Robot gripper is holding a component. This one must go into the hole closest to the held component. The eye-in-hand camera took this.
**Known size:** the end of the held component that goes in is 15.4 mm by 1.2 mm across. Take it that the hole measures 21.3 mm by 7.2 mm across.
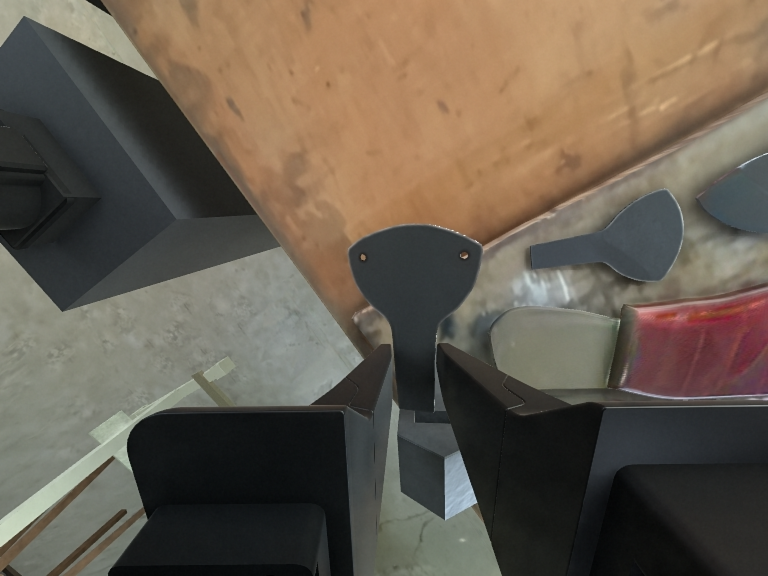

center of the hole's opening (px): (440, 416)
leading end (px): (416, 410)
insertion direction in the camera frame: [0.07, 0.96, 0.27]
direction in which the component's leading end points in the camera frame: [0.06, 0.98, 0.20]
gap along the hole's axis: 0.53 cm
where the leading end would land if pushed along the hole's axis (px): (416, 421)
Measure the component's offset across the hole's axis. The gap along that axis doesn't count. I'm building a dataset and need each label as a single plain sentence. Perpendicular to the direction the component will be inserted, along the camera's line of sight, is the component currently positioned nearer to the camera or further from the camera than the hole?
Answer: It is positioned nearer to the camera.
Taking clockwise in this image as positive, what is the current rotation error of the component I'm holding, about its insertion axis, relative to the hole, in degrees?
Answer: +9°
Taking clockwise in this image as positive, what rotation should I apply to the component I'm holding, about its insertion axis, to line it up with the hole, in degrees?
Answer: -9°
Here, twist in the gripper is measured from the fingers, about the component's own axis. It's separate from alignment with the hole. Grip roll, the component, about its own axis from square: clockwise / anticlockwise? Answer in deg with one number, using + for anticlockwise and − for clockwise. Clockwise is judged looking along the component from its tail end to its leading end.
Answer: -16
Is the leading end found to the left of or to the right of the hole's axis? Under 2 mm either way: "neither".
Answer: left
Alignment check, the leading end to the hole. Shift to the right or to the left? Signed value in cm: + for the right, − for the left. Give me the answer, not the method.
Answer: 0.96
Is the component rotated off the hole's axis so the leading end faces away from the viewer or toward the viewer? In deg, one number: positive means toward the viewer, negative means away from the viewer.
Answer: 5
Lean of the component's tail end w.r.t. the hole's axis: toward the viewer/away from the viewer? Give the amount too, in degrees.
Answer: away, 5 degrees
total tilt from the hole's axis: 5 degrees
